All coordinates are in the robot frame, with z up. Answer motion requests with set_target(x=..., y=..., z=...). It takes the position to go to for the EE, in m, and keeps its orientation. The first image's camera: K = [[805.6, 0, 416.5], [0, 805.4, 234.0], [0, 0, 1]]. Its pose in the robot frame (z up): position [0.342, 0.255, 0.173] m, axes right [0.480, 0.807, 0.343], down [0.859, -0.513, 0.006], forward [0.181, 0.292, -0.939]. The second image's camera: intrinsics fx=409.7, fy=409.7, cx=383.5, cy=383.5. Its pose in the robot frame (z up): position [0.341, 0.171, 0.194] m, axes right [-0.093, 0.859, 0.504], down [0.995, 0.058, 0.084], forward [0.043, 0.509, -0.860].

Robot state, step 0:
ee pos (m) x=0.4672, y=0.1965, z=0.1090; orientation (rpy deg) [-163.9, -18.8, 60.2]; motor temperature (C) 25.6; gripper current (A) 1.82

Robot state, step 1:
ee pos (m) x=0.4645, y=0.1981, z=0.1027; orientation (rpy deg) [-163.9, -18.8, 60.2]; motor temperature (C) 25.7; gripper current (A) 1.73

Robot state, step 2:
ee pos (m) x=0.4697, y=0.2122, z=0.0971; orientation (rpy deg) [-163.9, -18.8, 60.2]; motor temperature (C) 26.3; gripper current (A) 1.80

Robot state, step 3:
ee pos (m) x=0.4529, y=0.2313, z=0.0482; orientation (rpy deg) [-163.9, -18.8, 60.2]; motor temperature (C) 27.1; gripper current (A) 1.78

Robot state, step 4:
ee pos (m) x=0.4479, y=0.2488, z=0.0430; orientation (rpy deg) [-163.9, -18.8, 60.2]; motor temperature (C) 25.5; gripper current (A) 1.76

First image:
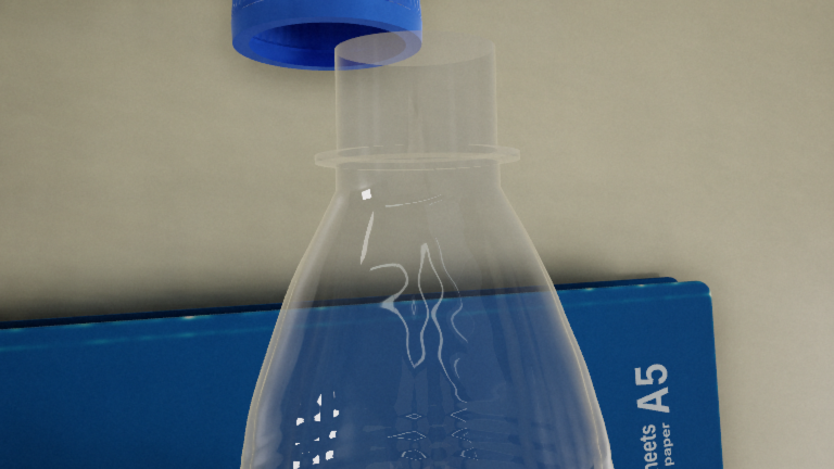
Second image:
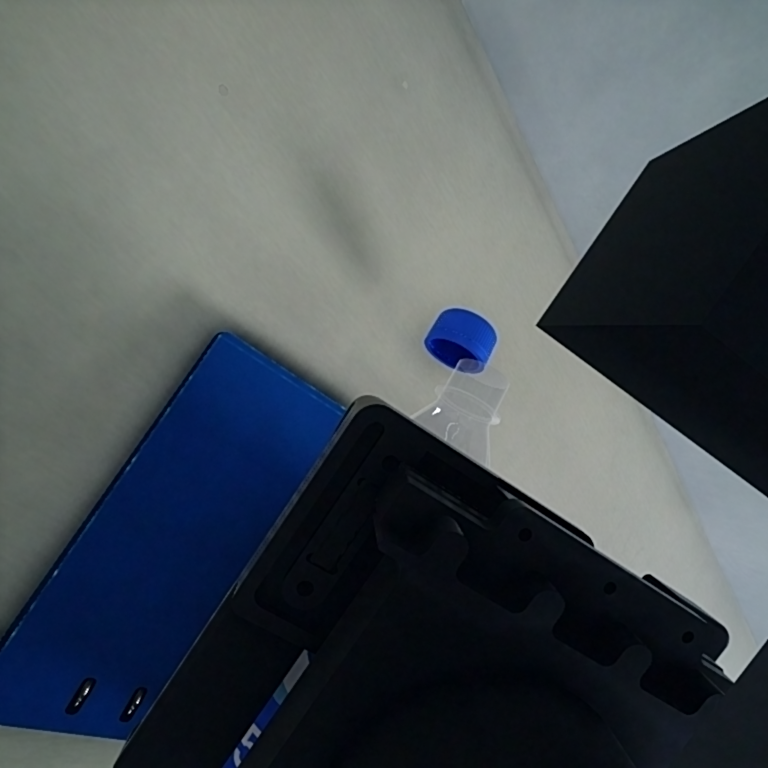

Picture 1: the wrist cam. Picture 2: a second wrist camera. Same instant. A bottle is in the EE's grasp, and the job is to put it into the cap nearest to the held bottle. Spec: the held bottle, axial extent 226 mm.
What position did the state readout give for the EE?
x=0.4479, y=0.2488, z=0.0430

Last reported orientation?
[-163.9, -18.8, 60.2]

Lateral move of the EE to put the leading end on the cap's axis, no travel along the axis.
set_target(x=0.4432, y=0.2392, z=0.0301)
